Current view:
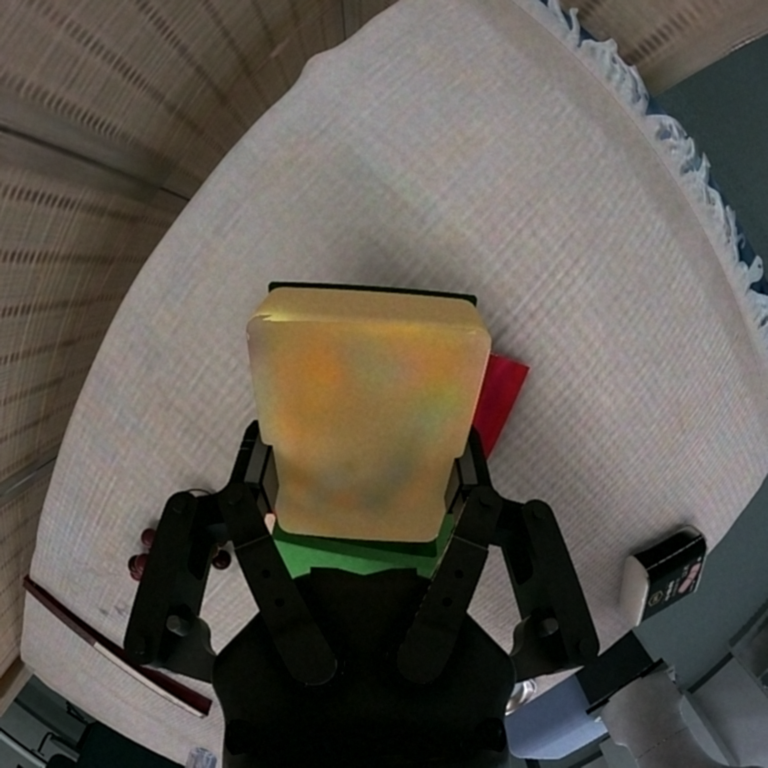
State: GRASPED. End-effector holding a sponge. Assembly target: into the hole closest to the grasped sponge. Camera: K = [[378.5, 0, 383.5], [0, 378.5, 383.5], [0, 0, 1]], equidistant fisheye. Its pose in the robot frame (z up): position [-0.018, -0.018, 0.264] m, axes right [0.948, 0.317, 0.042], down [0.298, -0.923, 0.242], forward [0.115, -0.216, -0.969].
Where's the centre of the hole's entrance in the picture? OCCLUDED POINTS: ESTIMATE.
x=371, y=522
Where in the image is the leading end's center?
x=359, y=514
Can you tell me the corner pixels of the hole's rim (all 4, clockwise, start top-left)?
x=308, y=484, x=432, y=511, x=437, y=558, x=298, y=533
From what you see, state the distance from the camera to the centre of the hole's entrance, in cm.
21.2 cm
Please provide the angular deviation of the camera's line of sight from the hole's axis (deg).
38
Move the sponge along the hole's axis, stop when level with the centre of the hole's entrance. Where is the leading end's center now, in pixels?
x=349, y=535
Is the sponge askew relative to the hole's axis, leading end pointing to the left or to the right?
right
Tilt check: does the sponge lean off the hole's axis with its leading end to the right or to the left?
right
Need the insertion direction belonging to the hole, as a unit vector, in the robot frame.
[0.00, -0.94, -0.34]
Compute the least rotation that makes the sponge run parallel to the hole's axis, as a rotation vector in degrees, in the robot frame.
[-1, 5, -13]
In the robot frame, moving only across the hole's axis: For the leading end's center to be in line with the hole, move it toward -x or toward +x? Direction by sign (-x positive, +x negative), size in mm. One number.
-11.2
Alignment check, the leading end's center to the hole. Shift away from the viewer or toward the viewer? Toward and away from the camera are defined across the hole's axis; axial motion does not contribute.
away
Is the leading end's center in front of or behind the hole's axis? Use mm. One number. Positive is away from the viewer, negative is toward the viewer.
-14.2
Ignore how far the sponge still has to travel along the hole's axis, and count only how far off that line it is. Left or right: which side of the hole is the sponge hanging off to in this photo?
left
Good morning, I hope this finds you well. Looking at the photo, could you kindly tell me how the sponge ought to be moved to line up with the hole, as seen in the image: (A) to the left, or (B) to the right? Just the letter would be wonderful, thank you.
B
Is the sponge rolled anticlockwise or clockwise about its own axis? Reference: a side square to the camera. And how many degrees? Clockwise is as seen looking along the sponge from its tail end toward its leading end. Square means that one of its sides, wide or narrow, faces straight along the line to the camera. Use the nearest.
1° clockwise
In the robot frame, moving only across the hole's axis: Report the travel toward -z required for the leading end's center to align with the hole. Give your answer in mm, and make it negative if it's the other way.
10.9
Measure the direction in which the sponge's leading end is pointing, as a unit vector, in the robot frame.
[0.24, -0.91, -0.34]
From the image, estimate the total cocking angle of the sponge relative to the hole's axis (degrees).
14
